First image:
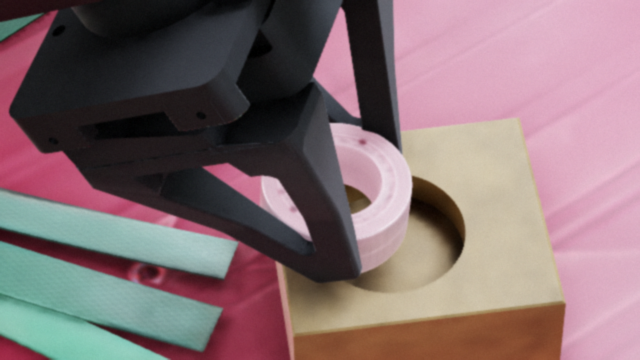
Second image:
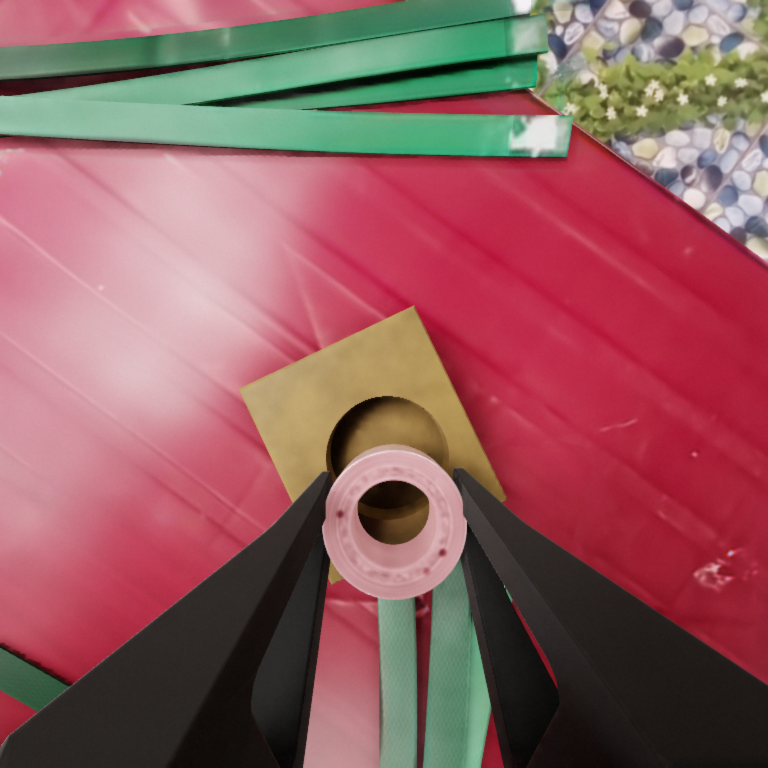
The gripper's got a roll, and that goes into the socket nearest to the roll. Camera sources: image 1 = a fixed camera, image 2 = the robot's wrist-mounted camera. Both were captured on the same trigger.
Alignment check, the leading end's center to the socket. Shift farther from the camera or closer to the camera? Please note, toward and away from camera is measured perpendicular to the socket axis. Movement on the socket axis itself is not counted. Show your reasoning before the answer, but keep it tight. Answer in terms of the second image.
The second image: leading end at [393, 506], socket at [387, 457]
The first image: leading end at [333, 217], socket at [389, 231]
Let g be the gap along the axis, d the offset away from the second image's camera, and s the offset to the right in the second image
s ≈ 0.5 mm
In the second image it looks 16.1 mm out along the axis: 0.21 g + 0.98 d - 0.01 s = 16.1
In the first image it looks 3.9 mm out along the axis: 0.62 g + 0.16 d - 0.77 s = 3.9
Solving: g = 2.8 mm, d = 15.8 mm
=> closer
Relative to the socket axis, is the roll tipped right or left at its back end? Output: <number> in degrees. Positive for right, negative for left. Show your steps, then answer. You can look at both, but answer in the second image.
Leading end at [393, 506]
10 mm back along its center line: [393, 516]
If it were straight, that would be at [394, 518]
The difference has a component of 0.3 px left
At about 3.29 px/mm, that's 0.3 / 3.29 = 0.1 mm
Its back end leans asin(0.1 / 10) = 1° that way, so its leading end points right
=> -1
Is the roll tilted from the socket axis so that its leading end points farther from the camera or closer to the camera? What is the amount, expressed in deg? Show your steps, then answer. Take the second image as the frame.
If it were straight, the roll would be seen about 20° from end-on
It's seen about 16° from end-on
Its back end leans 20 - 16 = 4° closer to the camera, so its leading end points farther from the camera
=> farther, 4 degrees
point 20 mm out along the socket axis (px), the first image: [389, 186]
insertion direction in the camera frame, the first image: [0.02, 0.63, 0.77]
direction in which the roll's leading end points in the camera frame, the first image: [-0.05, 0.63, 0.78]
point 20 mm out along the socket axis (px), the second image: [388, 473]
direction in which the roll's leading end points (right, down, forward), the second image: [0.01, 0.08, 1.00]
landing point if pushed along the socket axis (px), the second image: [393, 503]
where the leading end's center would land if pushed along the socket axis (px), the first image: [333, 223]
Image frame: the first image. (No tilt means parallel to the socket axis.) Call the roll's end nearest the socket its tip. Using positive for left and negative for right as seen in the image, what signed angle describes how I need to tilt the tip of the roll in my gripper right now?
-4°
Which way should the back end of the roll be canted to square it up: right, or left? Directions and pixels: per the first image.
It should be canted left.
